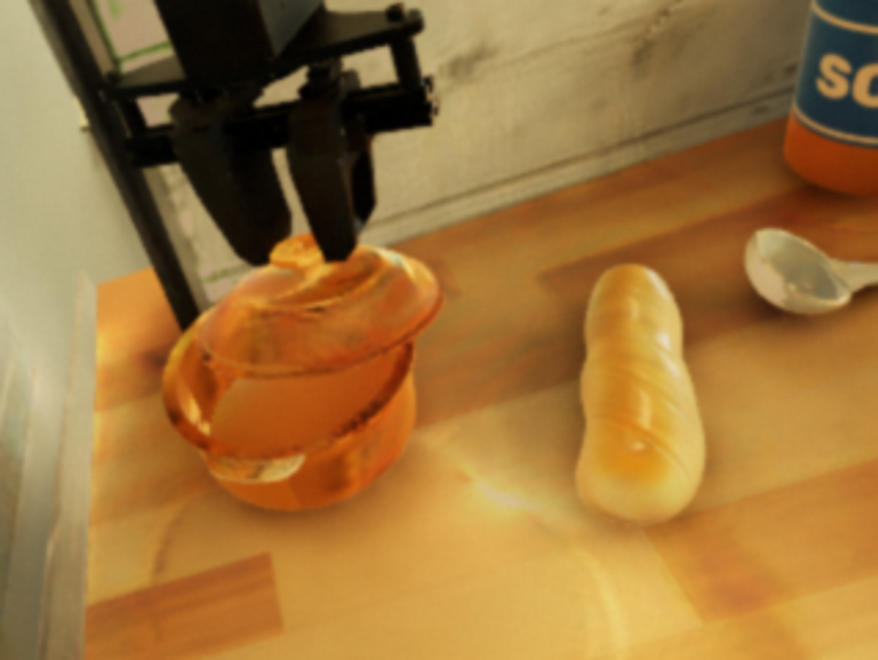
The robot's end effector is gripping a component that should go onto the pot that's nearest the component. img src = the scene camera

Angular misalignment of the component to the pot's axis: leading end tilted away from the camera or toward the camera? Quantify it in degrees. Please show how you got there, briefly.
Leading end at (318, 311)
20 mm back along its center line: (304, 257)
If it were straight, that would be at (303, 265)
The difference has a component of 8.8 px away from the camera
At about 1.85 px/mm, that's 8.8 / 1.85 = 4.8 mm
Its tail end leans asin(4.8 / 20) = 14° that way, so its leading end points toward the camera
=> Toward, 14°
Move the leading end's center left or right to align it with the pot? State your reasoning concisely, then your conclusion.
Leading end at (318, 311), pot at (284, 354)
Gap along the axis ≈ 13.4 mm
Pushed straight on, it lands at (327, 339)
Its miss has a component of 45.3 px right
Scale that way ≈ 2.9 px/mm
Offset = 45.3 / 2.9 = 15.6 mm
=> Left
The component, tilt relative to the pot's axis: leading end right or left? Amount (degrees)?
Left, 3°
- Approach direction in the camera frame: [0.27, 0.72, 0.64]
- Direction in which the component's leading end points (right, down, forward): [0.26, 0.86, 0.44]
